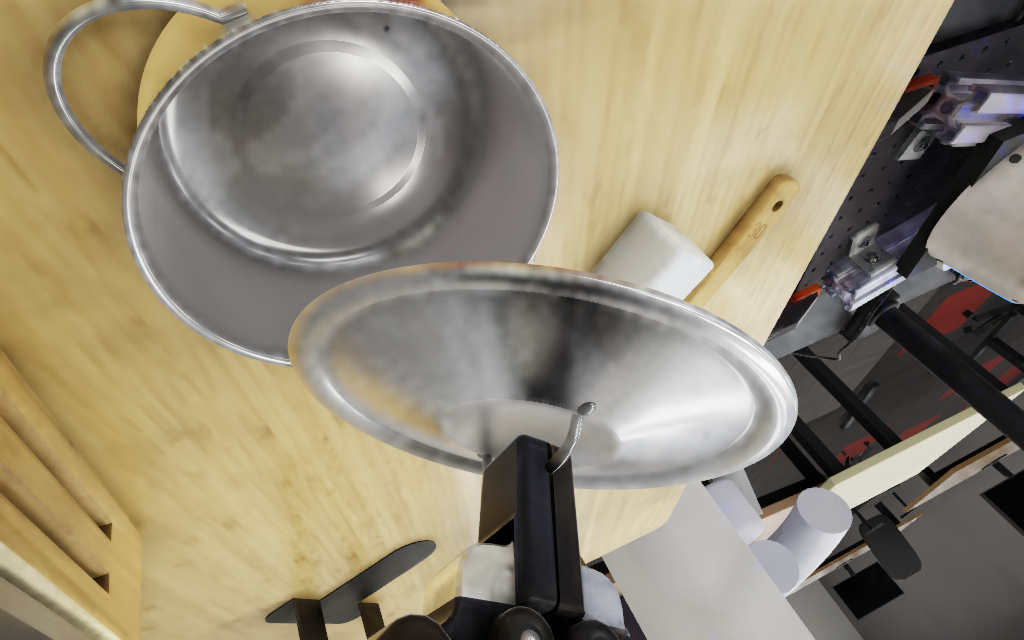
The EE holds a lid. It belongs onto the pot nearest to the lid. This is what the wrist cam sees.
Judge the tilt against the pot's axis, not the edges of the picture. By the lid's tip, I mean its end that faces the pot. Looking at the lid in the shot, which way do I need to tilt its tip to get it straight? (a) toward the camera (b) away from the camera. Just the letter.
b
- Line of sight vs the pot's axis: 38 degrees
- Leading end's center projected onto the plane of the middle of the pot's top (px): (450, 257)
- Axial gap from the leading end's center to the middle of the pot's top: 62.3 mm
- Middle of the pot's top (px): (375, 229)
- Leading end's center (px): (531, 405)
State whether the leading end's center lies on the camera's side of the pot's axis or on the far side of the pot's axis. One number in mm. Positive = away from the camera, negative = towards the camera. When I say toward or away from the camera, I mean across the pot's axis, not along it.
+23.0
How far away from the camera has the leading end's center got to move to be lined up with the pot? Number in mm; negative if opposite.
-23.0
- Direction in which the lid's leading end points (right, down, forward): [0.15, -0.84, 0.53]
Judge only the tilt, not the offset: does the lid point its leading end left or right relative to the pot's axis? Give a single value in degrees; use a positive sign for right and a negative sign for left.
+34
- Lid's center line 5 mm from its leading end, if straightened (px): (540, 420)
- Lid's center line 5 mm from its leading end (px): (529, 423)
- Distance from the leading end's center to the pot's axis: 28.4 mm
